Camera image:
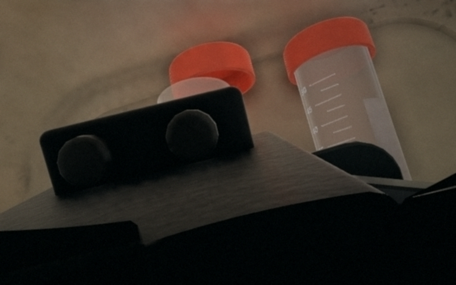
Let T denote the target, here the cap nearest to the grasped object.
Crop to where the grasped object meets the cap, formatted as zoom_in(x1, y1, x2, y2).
zoom_in(90, 10, 330, 250)
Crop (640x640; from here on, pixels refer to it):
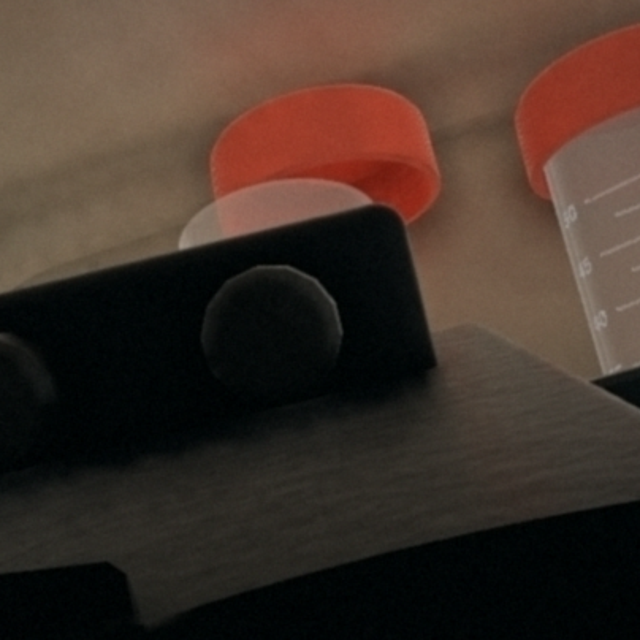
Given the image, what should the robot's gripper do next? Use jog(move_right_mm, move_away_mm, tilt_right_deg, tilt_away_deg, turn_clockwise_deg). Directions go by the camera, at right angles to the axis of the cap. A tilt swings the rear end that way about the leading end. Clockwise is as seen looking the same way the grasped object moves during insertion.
jog(8.5, 5.7, 0, 7, 0)
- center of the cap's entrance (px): [331, 210]
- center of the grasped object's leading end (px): [280, 236]
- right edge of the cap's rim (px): [432, 189]
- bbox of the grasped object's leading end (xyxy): [179, 178, 377, 285]
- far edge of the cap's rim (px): [337, 248]
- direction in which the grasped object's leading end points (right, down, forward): [-0.21, -0.90, 0.38]
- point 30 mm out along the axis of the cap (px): [371, 393]
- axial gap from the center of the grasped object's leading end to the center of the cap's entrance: 5.1 mm
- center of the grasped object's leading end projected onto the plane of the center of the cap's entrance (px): [274, 205]
